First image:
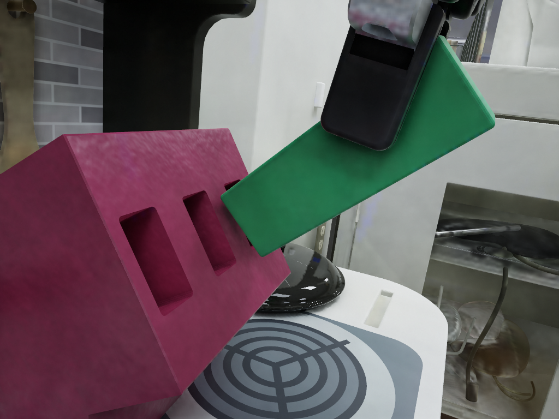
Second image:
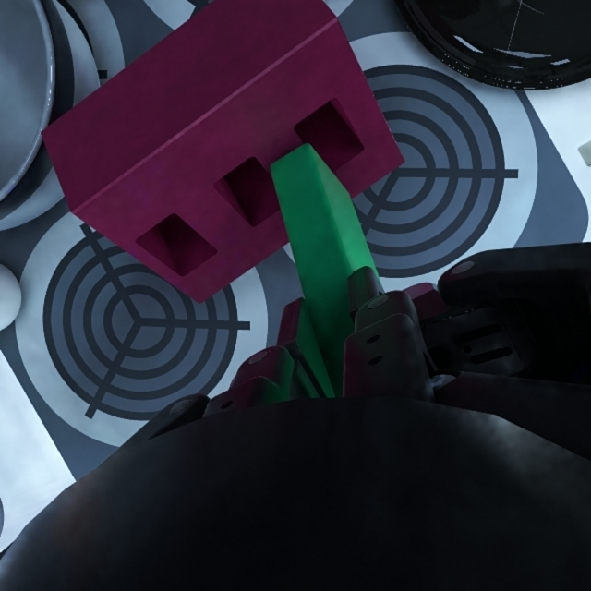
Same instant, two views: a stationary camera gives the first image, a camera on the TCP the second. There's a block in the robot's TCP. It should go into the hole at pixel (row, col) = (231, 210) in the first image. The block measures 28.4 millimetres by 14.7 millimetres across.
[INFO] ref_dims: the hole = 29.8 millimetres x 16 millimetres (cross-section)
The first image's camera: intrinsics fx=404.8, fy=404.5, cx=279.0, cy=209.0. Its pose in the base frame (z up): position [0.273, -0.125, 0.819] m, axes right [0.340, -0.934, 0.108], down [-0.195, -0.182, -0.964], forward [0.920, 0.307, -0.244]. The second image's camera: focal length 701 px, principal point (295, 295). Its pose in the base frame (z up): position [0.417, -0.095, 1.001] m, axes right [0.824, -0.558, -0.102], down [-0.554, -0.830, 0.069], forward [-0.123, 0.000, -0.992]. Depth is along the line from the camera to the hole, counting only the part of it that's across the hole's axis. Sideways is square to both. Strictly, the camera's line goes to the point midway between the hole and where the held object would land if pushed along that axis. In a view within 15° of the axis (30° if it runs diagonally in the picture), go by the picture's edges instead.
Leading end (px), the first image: (248, 221)
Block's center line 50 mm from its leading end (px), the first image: (350, 154)
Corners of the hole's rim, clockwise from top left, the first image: (181, 197), (205, 189), (237, 262), (216, 277)
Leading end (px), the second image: (310, 178)
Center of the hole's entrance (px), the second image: (253, 193)
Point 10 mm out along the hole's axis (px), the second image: (265, 214)
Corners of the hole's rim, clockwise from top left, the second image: (211, 185), (253, 154), (291, 201), (253, 228)
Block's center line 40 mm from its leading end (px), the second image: (339, 271)
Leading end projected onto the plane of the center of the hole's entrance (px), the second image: (301, 166)
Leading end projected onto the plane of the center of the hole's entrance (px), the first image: (235, 226)
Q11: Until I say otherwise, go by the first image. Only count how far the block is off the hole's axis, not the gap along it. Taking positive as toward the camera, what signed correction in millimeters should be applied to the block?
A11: +18 mm
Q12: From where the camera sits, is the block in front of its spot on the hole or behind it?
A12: behind
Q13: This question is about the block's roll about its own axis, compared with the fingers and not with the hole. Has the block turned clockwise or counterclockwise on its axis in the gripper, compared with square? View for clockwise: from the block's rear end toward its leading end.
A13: Counterclockwise
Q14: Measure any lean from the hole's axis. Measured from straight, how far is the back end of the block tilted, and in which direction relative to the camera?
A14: 11°, toward the camera
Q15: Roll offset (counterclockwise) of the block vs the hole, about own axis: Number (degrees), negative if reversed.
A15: 5
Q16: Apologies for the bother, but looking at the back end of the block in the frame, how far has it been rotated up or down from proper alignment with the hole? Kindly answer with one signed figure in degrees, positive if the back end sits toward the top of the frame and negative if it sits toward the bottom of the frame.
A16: +9°
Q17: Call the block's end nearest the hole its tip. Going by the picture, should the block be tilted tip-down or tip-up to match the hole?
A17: tip-up
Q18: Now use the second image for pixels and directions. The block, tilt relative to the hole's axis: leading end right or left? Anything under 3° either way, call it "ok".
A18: Right
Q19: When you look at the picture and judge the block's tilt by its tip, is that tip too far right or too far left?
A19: The tip is too far right.
